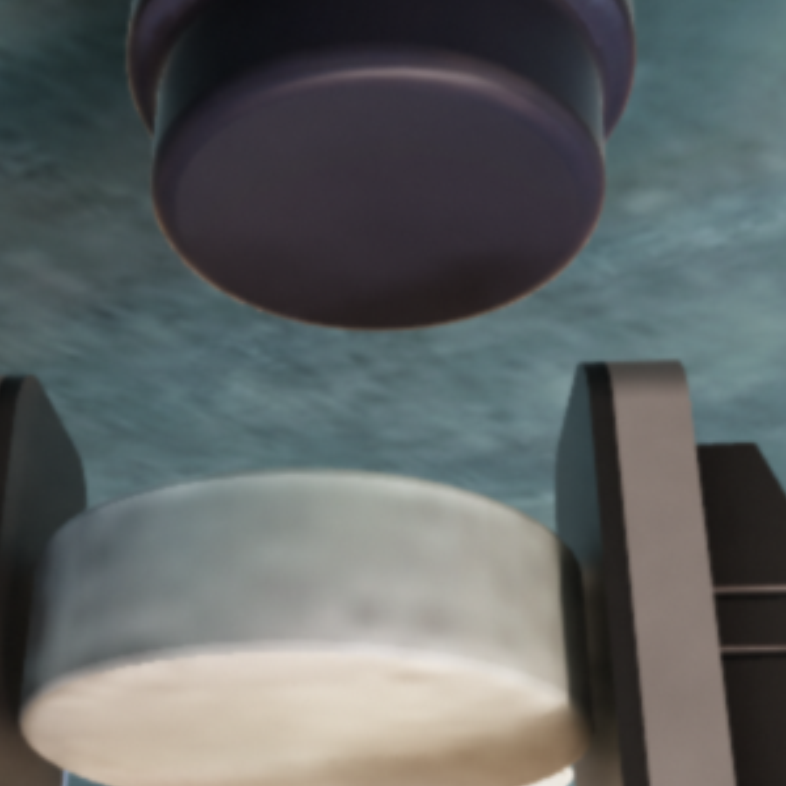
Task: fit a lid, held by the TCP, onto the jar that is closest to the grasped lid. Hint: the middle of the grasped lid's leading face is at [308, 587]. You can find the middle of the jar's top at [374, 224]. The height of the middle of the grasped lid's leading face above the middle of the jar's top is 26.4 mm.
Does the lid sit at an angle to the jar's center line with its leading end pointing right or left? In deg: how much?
left, 1°
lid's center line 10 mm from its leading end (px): [306, 716]
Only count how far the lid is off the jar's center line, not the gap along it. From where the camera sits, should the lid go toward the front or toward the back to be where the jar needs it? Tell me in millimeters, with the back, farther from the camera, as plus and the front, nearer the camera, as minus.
-8.5 mm
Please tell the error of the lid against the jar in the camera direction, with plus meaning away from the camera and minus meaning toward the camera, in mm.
+8.5 mm
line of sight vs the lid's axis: 68°
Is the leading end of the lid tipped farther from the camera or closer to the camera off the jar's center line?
farther
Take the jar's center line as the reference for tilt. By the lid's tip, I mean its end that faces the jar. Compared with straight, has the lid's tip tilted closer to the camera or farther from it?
Farther from the camera.
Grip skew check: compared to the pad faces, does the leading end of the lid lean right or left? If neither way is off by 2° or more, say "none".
none
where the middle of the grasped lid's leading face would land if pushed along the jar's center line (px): [321, 284]
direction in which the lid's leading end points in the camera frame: [0.02, -0.91, 0.42]
